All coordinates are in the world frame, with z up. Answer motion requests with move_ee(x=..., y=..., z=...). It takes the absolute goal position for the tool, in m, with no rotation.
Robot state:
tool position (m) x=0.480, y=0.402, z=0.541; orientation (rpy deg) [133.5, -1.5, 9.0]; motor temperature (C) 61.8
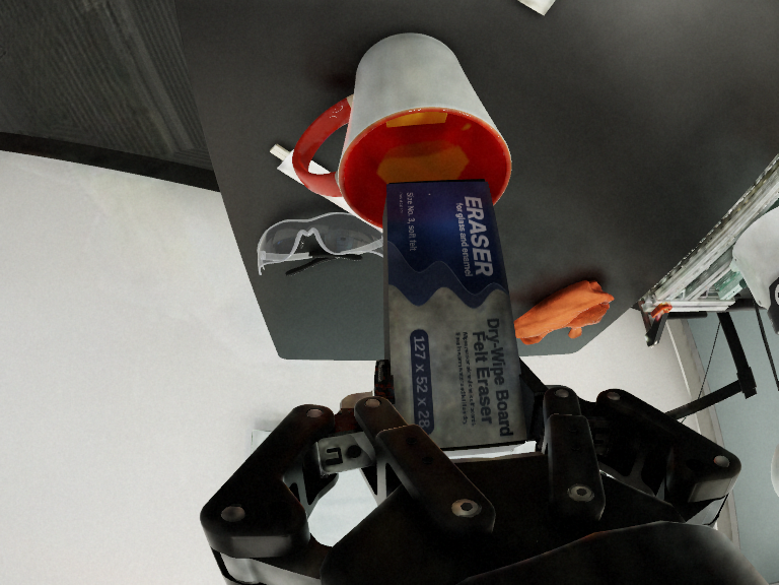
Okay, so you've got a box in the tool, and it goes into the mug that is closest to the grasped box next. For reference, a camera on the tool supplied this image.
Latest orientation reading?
[133.5, -1.5, 9.0]
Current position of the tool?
x=0.480, y=0.402, z=0.541
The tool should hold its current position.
move_ee(x=0.480, y=0.402, z=0.541)
